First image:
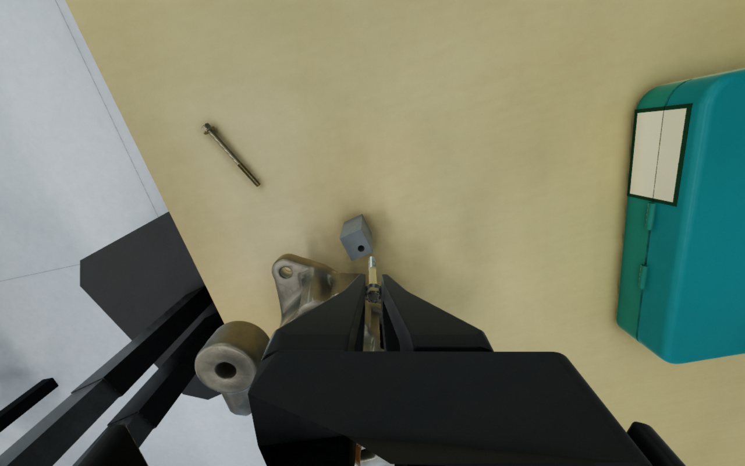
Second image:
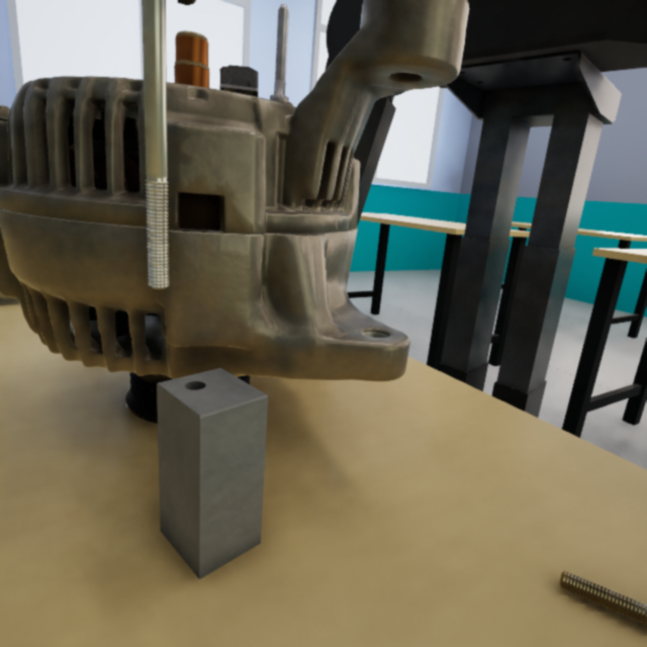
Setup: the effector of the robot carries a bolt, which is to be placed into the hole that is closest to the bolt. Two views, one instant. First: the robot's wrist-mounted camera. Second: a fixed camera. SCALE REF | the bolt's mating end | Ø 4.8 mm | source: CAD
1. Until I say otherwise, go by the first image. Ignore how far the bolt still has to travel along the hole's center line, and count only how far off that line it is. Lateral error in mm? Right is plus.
8.5 mm
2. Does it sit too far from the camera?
No.
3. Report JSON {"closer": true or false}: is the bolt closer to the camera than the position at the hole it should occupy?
{"closer": true}
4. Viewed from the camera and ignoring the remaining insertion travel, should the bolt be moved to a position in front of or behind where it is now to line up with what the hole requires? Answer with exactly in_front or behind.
behind
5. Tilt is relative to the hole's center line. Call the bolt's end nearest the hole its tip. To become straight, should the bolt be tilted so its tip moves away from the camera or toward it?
It should be tilted so its tip moves toward the camera.
